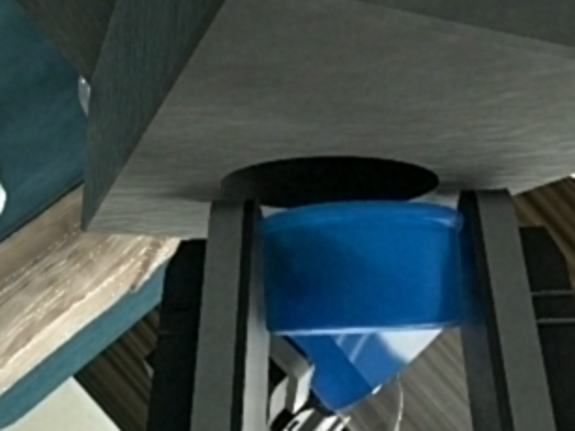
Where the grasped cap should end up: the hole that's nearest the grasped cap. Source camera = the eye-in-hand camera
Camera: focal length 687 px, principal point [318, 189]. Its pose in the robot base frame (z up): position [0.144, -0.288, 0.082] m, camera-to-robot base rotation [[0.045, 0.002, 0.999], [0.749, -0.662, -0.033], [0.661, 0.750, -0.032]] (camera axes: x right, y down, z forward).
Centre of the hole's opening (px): [329, 187]
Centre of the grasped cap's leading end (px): [359, 218]
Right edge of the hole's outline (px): [439, 184]
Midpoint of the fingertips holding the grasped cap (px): [361, 255]
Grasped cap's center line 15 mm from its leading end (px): [363, 314]
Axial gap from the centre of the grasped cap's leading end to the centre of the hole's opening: 4.8 mm
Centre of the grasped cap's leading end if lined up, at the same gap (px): [330, 217]
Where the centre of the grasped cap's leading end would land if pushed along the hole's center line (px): [358, 189]
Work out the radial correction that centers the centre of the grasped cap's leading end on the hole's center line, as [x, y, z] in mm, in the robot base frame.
[-2.0, -3.3, -3.4]
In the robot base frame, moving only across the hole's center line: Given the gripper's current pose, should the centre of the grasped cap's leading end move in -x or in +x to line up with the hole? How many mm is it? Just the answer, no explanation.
-x, 2.0 mm
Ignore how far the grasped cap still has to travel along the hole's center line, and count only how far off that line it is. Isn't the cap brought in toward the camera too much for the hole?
No
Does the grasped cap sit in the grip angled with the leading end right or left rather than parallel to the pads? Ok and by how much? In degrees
0°
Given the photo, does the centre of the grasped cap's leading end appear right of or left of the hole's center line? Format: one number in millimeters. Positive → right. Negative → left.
+4.7
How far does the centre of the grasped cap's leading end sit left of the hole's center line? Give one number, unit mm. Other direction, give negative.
-4.7
